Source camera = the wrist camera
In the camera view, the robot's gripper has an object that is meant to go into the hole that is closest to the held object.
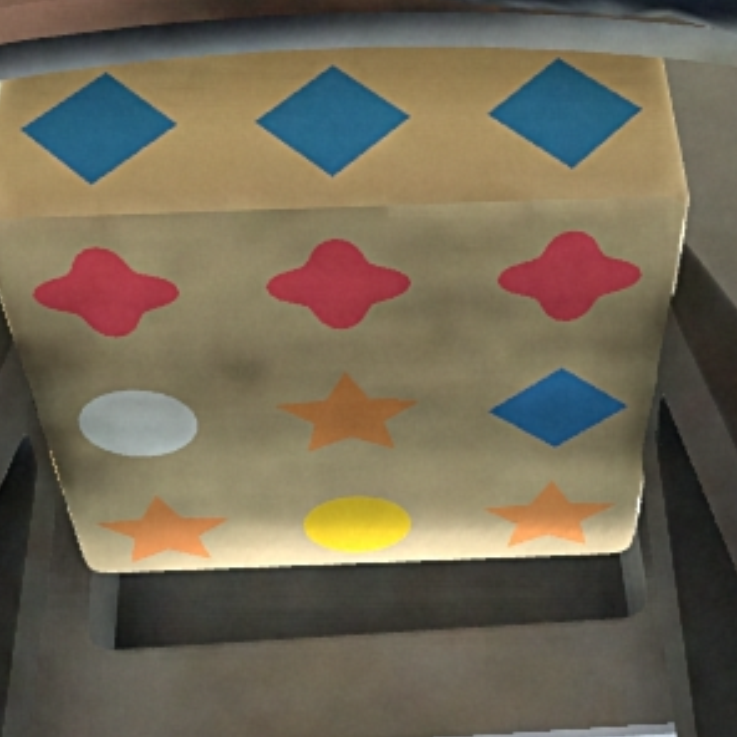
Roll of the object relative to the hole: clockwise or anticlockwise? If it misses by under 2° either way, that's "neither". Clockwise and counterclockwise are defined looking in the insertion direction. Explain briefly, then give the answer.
Across its leading end, its midline runs from (112, 357) to (603, 340)
Matched to the hole, that would run from (111, 361) to (602, 335)
So it's rolled about 1° clockwise
Final answer: neither

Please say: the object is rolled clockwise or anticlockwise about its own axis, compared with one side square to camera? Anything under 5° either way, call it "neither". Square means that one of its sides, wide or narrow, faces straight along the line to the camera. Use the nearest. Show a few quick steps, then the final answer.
Across its leading end, its midline runs from (112, 357) to (603, 340)
Square to the camera, that would run from (111, 366) to (601, 331)
So it's rolled about 3° clockwise
Final answer: neither

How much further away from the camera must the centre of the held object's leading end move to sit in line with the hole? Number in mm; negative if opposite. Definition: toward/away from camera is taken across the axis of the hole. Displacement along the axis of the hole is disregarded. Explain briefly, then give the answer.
Leading end at (358, 348), hole at (360, 398)
Gap along the axis ≈ 5.3 mm
Pushed straight in, it lands at (360, 376)
Its miss has a component of 22.4 px further from the camera
Scale that way ≈ 7.23 px/mm
Offset = 22.4 / 7.23 = 3.1 mm
Final answer: -3.1
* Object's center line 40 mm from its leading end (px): (341, 96)
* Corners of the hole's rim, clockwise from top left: (121, 219), (583, 194), (651, 616), (84, 651)
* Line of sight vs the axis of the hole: 35°
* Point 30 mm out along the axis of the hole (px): (347, 228)
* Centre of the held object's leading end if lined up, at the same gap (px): (358, 371)
